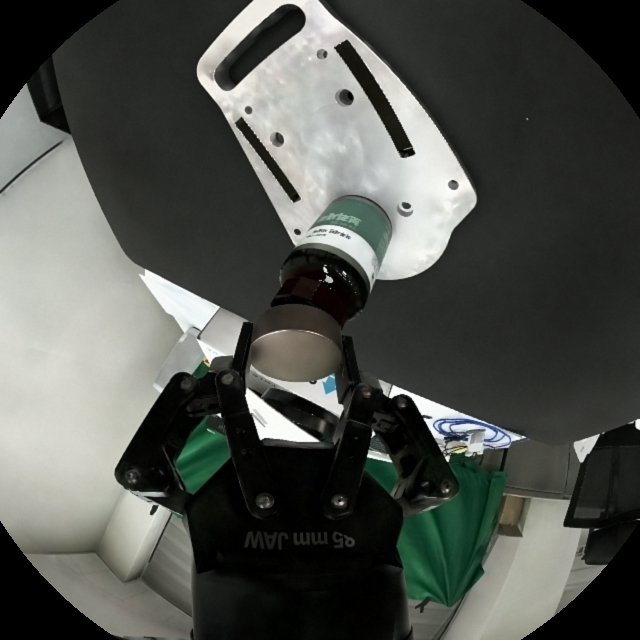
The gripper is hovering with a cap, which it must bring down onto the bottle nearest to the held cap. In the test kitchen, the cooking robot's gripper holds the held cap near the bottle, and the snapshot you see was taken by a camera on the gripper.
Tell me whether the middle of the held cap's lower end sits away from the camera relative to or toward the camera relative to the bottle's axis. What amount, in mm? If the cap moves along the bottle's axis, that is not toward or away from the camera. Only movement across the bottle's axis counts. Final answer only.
0.9 mm toward
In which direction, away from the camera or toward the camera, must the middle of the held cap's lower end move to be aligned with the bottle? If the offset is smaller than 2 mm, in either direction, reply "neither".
neither
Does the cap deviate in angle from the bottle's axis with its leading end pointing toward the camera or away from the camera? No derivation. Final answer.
Away
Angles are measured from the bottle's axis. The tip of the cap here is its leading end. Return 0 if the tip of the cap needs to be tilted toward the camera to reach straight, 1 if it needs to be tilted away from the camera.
0
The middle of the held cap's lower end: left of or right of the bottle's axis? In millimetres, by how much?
0.4 mm right
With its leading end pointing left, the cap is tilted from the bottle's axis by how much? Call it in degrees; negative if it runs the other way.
20
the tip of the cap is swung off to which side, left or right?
left
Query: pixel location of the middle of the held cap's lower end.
(296, 335)
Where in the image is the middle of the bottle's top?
(303, 320)
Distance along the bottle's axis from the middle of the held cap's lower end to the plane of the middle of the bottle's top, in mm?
11.9 mm
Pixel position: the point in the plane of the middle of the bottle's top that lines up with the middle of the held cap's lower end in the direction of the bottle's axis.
(304, 320)
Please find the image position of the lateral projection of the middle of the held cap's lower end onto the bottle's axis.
(295, 335)
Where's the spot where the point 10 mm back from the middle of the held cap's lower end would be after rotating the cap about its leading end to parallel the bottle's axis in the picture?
(288, 348)
